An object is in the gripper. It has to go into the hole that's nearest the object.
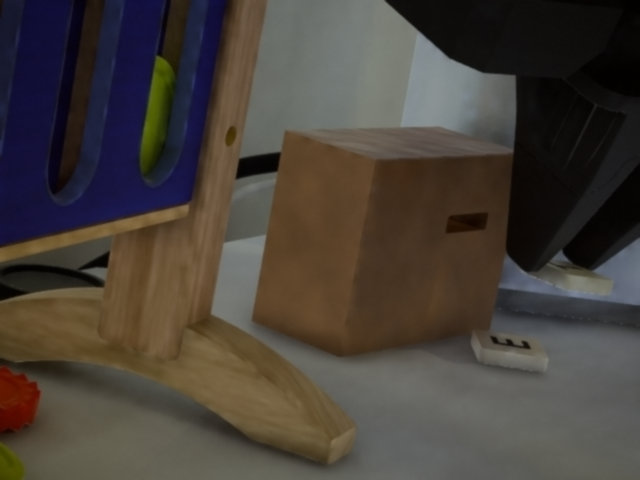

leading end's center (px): (540, 265)
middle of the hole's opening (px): (467, 222)
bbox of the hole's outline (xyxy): [445, 212, 488, 233]
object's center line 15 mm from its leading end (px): (579, 281)
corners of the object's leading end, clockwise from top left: (519, 253), (566, 260), (561, 276), (514, 269)
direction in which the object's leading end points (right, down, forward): [-0.61, -0.27, 0.74]

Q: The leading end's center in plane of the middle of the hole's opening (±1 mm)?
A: no
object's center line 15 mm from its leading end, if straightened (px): (586, 280)
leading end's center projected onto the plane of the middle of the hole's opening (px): (468, 240)

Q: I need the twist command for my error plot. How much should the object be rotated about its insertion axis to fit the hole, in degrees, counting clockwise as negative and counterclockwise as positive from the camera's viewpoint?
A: 6°

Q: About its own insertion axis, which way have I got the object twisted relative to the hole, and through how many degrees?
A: Clockwise, through 6 degrees.

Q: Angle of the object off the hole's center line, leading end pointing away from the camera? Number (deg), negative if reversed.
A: 12

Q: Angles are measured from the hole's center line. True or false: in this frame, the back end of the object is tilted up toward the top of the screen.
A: False

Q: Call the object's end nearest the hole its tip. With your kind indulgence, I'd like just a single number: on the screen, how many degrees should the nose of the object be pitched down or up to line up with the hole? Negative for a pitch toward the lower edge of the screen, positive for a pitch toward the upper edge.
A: -2°

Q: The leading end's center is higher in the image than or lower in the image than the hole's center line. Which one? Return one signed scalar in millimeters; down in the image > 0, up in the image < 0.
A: 4.6

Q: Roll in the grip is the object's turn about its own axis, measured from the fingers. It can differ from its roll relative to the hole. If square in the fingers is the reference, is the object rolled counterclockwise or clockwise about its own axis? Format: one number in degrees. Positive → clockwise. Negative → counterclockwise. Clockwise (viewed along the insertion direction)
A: 7

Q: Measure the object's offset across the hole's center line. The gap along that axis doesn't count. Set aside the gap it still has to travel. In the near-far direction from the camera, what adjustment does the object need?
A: Move it nearer the camera.
